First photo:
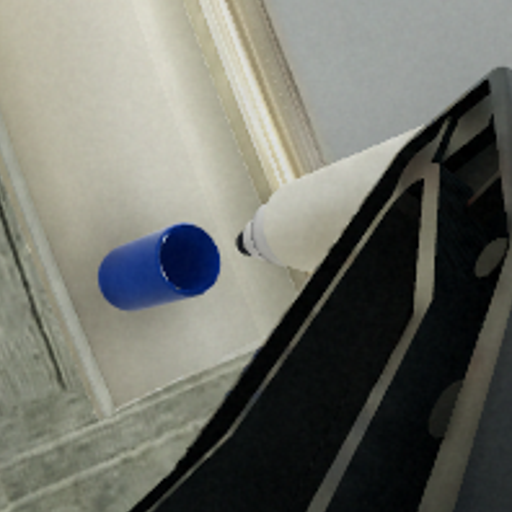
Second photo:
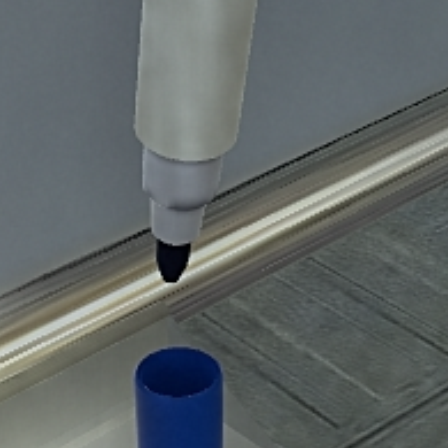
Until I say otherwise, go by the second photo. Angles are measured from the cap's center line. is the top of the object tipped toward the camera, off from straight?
yes
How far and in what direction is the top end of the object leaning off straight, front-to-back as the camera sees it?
6° toward the camera
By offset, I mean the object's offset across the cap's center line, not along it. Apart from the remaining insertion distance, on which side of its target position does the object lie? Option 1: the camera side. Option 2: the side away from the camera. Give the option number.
2
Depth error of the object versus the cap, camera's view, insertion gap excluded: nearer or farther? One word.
farther
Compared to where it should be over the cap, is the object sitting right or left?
left
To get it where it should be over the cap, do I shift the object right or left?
right
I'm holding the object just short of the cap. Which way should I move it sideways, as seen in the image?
Right.
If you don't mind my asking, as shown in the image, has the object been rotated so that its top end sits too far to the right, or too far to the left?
Its top end sits 5° too far to the right.
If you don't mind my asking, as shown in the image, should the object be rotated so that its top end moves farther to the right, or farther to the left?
Its top end should move 5° farther to the left.
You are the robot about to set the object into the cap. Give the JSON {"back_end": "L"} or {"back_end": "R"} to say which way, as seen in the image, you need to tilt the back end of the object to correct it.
{"back_end": "L"}
